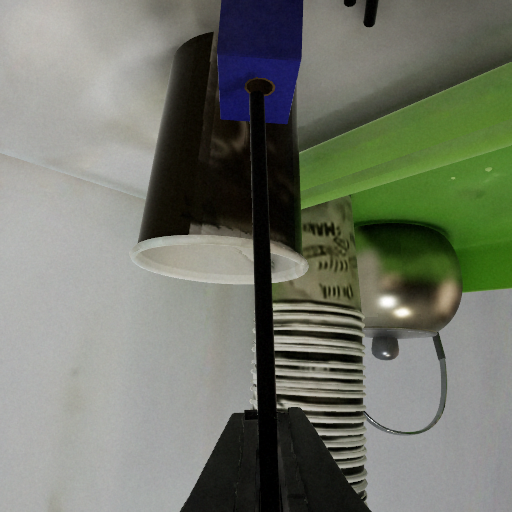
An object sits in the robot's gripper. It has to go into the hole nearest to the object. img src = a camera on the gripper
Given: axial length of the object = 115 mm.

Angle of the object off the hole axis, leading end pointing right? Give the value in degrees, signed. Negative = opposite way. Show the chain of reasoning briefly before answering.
Leading end at (256, 95)
50 mm back along its center line: (262, 267)
If it were straight, that would be at (246, 271)
The difference has a component of 15.7 px right
At about 4.07 px/mm, that's 15.7 / 4.07 = 3.9 mm
Its rear end leans asin(3.9 / 50) = 4° that way, so its leading end points left
Answer: -4
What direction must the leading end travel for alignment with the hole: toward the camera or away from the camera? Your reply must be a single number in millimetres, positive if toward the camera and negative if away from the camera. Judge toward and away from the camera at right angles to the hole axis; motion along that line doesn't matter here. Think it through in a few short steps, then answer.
Leading end at (256, 95), hole at (259, 87)
Gap along the axis ≈ 6.9 mm
Pushed straight in, it lands at (257, 74)
Its miss has a component of 12.9 px toward the camera
Scale that way ≈ 2.18 px/mm
Offset = 12.9 / 2.18 = 5.9 mm
Answer: -5.9
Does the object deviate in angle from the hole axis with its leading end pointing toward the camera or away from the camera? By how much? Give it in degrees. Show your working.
If it were straight, the object would be seen about 56° from end-on
It's seen about 51° from end-on
Its rear end leans 56 - 51 = 5° toward the camera, so its leading end points away from the camera
Answer: 5 deg away
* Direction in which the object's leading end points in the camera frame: [-0.03, -0.94, 0.33]
